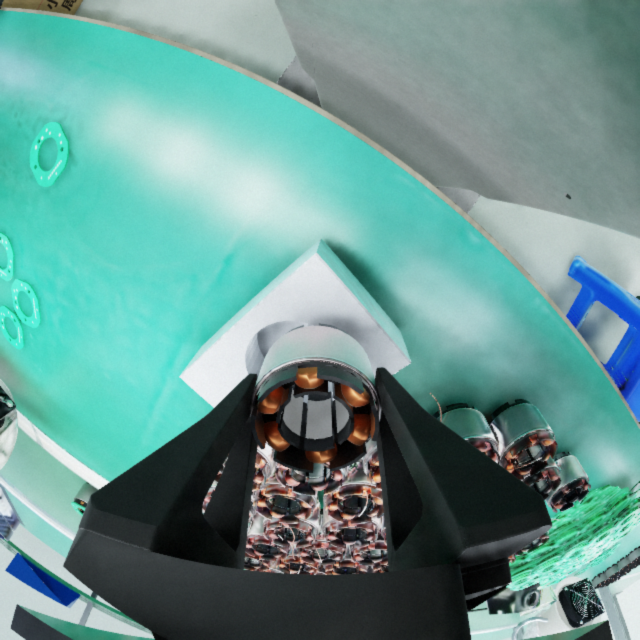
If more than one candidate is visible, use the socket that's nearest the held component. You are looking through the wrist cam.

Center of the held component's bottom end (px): [317, 368]
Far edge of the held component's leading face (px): [309, 406]
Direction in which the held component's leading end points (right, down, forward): [0.01, -0.34, 0.94]
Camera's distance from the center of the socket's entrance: 14.8 cm

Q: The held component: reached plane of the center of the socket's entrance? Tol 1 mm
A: No
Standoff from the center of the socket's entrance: 10 mm
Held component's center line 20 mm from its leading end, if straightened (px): [313, 397]
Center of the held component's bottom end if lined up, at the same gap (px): [290, 377]
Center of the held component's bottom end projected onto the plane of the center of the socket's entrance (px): [318, 356]

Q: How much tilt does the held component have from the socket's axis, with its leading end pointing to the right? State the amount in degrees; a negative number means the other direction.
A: -2

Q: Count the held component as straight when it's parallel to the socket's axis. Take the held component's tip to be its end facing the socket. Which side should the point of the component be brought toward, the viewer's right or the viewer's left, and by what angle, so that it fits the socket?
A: The viewer's right, 2°

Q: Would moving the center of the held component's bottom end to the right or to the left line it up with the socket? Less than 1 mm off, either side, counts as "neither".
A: Left

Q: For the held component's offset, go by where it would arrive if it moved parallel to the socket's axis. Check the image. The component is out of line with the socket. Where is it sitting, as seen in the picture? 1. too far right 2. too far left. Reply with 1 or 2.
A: 1

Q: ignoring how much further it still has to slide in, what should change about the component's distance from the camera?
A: make it farther

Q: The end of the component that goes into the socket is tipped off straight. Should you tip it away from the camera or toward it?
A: toward

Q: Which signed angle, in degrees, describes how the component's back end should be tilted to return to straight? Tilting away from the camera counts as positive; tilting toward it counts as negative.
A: +5°
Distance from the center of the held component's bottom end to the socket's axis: 13 mm
